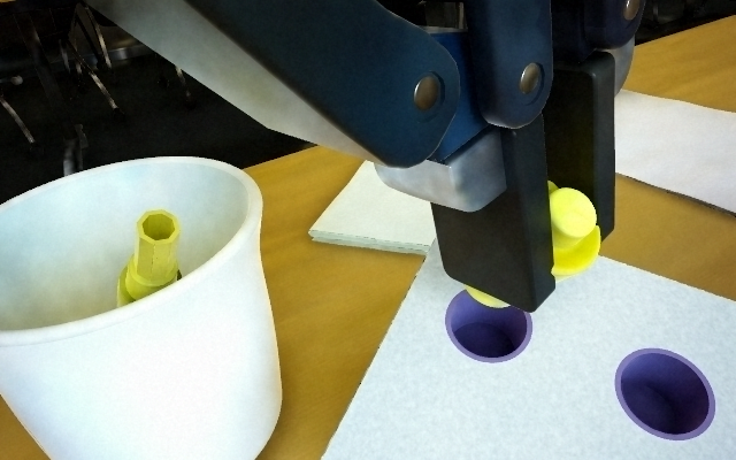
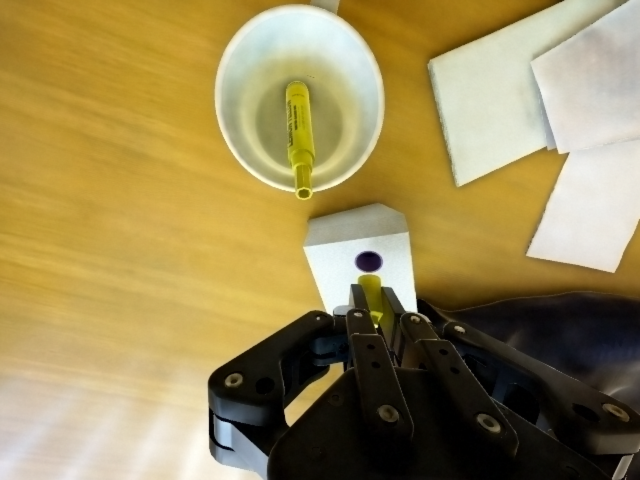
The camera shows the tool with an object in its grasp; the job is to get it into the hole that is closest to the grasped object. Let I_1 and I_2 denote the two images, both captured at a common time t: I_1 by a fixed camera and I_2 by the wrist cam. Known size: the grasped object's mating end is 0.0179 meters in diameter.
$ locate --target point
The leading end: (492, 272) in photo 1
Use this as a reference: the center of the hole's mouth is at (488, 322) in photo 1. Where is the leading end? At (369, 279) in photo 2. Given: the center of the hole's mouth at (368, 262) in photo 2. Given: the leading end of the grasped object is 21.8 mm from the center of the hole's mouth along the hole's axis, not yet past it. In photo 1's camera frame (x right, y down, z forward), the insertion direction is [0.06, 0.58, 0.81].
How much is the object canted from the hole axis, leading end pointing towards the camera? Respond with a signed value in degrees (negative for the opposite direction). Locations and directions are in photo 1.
-5
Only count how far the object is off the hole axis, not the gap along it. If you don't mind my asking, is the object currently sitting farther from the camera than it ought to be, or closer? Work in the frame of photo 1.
farther
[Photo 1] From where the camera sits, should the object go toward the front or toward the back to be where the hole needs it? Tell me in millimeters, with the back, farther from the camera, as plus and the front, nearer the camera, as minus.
-0.7 mm
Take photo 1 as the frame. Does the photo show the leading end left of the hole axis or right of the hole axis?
left
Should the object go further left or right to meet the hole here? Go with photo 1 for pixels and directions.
right
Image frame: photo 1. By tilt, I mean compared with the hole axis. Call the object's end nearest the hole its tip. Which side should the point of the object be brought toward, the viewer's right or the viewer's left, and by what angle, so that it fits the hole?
The viewer's right, 20°
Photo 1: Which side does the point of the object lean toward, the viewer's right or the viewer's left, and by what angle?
The viewer's left, 20°
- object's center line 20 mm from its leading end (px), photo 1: (538, 237)
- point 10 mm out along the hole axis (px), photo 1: (493, 303)
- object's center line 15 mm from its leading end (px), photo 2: (369, 300)
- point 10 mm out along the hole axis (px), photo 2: (368, 270)
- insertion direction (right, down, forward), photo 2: [0.15, -0.54, 0.83]
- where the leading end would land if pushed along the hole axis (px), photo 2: (368, 260)
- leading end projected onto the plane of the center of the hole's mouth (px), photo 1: (482, 318)
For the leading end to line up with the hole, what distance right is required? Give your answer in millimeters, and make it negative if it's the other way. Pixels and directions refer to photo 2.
-0.2
